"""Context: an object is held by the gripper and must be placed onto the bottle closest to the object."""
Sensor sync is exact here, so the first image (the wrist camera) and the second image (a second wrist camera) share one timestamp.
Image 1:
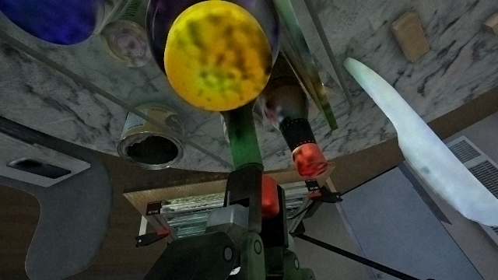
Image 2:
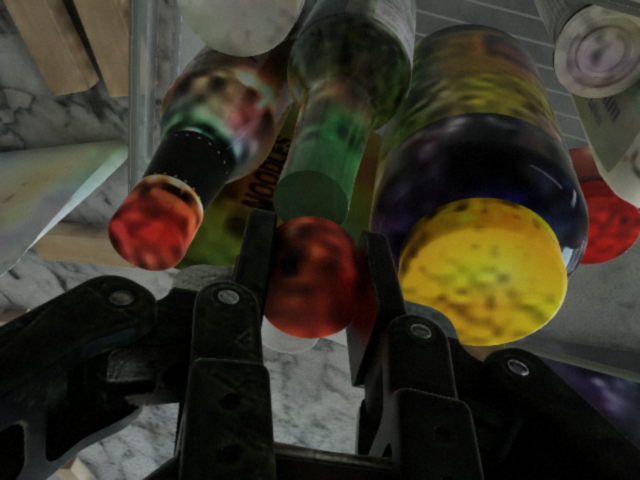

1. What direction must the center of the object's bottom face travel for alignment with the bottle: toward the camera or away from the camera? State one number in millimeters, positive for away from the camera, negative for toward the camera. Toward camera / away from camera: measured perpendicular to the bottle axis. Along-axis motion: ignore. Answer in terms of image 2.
-5.5
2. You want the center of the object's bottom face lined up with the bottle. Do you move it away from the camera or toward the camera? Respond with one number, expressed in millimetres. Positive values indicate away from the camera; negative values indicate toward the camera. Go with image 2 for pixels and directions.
-5.5
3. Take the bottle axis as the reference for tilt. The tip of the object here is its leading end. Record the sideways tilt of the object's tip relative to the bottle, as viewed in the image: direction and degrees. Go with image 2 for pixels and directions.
Left, 7°
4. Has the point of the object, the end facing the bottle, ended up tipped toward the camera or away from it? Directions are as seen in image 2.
Away from it
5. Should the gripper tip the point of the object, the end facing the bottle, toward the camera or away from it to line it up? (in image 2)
Toward the camera
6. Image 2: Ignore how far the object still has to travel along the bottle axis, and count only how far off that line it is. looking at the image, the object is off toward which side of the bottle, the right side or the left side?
the right side
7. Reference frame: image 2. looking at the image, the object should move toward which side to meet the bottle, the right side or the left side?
the left side
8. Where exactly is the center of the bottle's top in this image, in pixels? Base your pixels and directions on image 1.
(249, 170)
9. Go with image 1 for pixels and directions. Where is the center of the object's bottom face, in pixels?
(257, 185)
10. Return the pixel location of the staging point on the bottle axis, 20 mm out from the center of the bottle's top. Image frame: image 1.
(254, 197)
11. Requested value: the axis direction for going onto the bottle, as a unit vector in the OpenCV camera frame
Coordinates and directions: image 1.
[-0.17, -0.75, 0.64]
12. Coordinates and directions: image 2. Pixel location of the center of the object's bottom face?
(310, 257)
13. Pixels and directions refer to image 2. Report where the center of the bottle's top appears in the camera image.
(310, 204)
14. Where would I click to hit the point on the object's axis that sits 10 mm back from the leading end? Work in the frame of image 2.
(310, 279)
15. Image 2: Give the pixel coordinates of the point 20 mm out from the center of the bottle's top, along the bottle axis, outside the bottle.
(297, 249)
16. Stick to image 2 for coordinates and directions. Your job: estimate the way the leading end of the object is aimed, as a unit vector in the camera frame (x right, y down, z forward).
[0.00, -0.54, 0.84]
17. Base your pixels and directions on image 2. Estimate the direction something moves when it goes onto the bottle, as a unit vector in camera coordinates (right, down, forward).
[0.15, -0.60, 0.78]
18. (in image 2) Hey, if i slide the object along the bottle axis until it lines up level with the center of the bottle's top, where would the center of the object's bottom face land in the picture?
(319, 223)
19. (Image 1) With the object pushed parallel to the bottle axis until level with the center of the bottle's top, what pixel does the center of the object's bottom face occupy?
(252, 165)
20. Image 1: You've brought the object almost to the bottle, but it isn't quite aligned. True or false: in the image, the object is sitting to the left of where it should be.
False
